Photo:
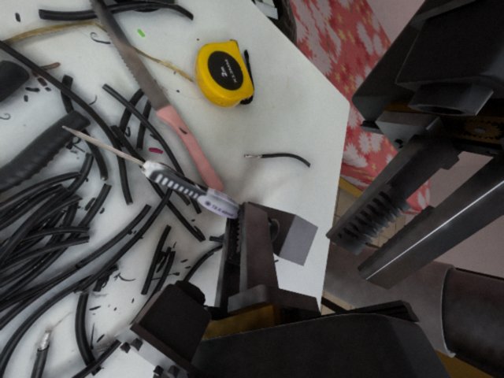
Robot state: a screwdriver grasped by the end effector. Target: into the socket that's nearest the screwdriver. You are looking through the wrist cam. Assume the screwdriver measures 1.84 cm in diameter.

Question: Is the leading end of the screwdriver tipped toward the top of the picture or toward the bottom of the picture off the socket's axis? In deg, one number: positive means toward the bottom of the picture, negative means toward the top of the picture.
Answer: 1

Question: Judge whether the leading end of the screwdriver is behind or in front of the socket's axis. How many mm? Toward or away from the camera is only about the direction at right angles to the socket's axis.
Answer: 1.7 mm behind

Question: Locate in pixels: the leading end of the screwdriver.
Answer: [265, 226]

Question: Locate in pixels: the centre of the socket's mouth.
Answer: [270, 230]

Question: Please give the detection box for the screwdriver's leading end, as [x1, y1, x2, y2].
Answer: [259, 216, 272, 236]

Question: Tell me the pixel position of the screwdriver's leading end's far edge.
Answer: [260, 224]

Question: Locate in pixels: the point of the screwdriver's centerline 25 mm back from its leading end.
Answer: [243, 215]

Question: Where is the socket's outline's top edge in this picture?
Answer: [274, 220]

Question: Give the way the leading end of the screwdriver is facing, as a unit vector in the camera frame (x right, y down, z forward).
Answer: [0.78, 0.46, 0.42]

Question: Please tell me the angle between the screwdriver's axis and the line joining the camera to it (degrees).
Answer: 55

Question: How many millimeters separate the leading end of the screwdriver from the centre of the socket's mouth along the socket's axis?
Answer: 5.3 mm

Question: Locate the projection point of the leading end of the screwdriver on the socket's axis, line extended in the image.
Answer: [265, 228]

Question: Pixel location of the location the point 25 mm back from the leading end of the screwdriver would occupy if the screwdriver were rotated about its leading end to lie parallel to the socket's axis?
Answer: [243, 215]

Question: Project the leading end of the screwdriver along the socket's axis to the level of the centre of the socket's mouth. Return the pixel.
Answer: [270, 228]
